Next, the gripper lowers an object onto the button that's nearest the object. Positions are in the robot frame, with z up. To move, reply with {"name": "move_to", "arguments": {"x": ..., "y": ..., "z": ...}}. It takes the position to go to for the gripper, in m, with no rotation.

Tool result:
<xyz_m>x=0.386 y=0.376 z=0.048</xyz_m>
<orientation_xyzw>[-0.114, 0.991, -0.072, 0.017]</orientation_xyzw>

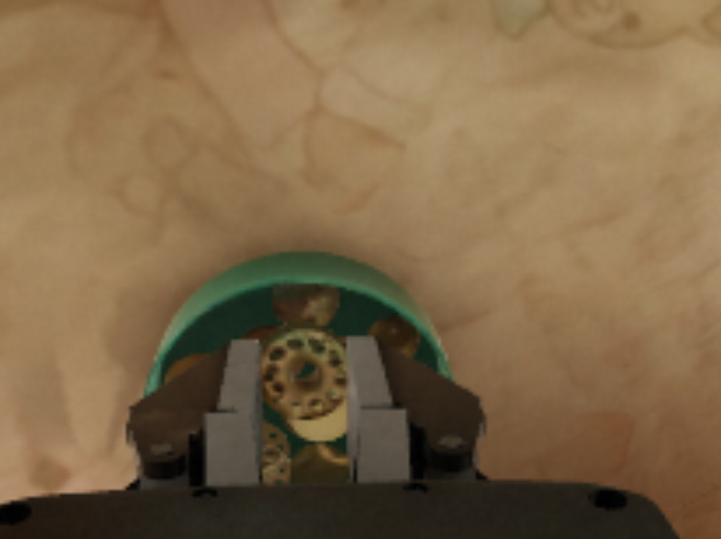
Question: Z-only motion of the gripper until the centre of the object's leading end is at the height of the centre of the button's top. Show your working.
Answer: Now at x=0.386 y=0.376 z=0.048
Move by x=0.000 y=0.000 z=-0.034
x: 0.386 + 0.000 = 0.386
y: 0.376 + 0.000 = 0.376
z: 0.048 - 0.034 = 0.014
=> {"name": "move_to", "arguments": {"x": 0.386, "y": 0.376, "z": 0.014}}
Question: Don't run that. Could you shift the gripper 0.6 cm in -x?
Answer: {"name": "move_to", "arguments": {"x": 0.380, "y": 0.376, "z": 0.048}}
